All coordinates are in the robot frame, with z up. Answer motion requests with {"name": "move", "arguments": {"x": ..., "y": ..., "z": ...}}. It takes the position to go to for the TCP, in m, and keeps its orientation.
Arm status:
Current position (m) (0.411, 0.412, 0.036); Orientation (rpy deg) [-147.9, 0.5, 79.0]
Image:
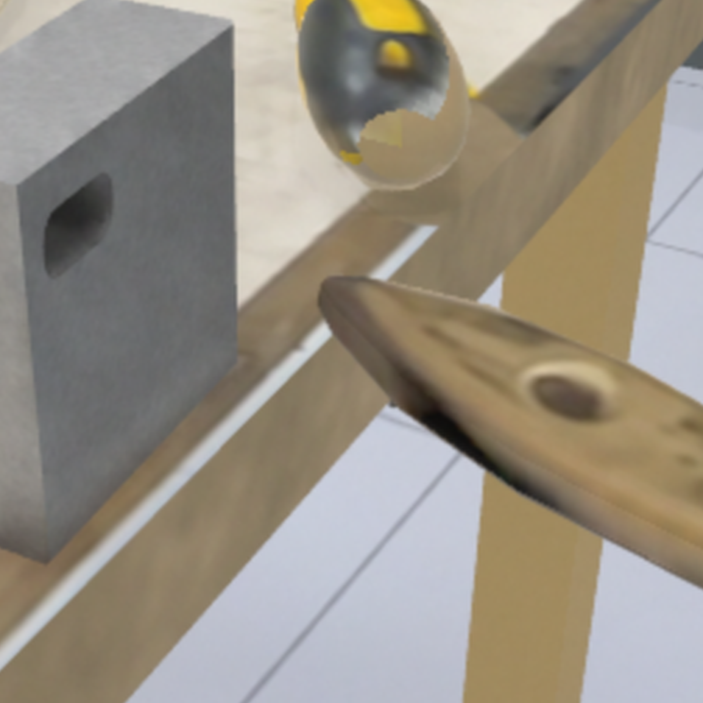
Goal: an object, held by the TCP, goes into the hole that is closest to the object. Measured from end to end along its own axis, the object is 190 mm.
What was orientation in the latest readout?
[-147.9, 0.5, 79.0]

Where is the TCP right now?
(0.411, 0.412, 0.036)
